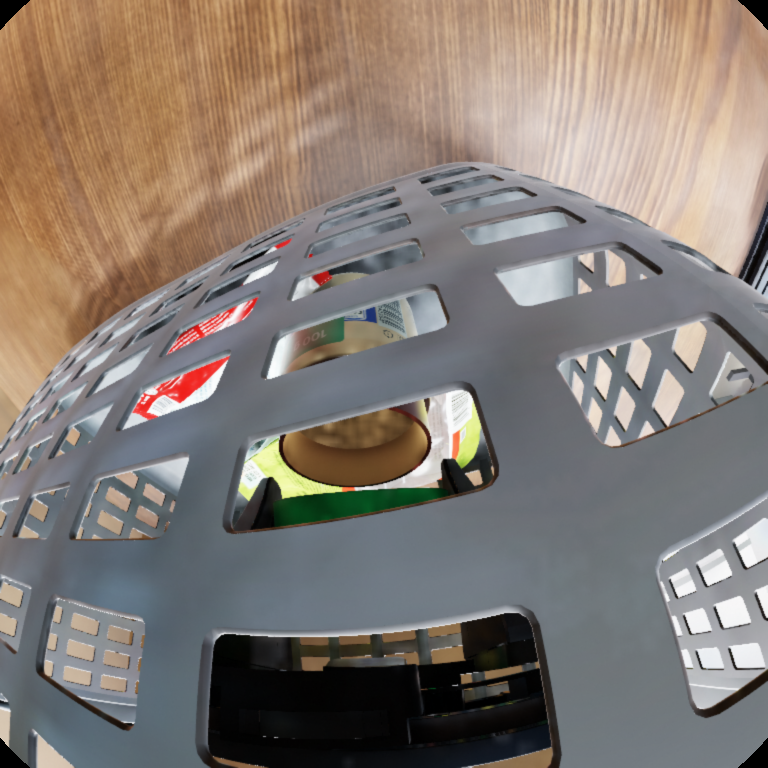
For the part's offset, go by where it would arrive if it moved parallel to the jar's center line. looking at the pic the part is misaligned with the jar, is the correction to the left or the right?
to the left
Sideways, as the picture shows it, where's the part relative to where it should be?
Too far right
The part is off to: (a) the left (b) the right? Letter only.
b
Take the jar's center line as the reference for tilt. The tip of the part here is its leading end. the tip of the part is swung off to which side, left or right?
left
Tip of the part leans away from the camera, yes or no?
No
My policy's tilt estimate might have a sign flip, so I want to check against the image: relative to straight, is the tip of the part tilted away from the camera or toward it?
The tip is tilted toward the camera.
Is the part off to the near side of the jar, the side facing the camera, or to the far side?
far
